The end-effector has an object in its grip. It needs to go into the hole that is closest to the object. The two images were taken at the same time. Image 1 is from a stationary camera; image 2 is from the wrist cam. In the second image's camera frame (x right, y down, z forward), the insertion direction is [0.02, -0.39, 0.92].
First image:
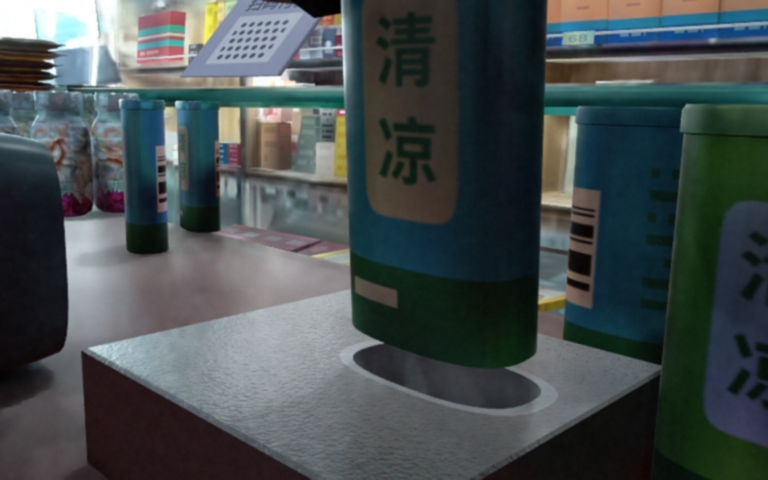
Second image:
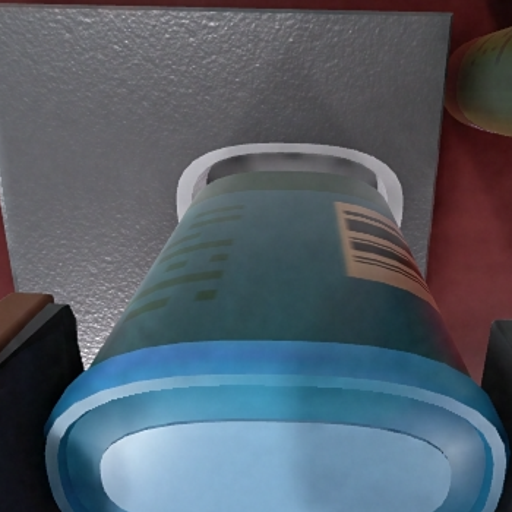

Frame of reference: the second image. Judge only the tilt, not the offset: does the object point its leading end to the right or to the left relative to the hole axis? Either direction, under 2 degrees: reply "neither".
neither
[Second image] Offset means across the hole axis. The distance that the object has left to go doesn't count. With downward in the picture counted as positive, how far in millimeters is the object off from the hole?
+1.8 mm
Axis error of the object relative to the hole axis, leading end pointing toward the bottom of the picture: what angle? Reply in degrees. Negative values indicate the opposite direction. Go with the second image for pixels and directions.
-4
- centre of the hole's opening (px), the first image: [441, 371]
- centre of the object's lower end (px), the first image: [439, 333]
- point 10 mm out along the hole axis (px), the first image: [443, 322]
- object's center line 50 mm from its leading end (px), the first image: [438, 63]
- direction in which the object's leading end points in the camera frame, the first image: [0.02, 0.97, 0.24]
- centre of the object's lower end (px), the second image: [290, 225]
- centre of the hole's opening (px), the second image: [289, 208]
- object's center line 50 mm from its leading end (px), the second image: [283, 340]
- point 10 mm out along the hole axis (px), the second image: [288, 218]
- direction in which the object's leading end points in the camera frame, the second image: [0.00, -0.46, 0.89]
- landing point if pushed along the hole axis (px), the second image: [291, 217]
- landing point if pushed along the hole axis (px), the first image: [437, 374]
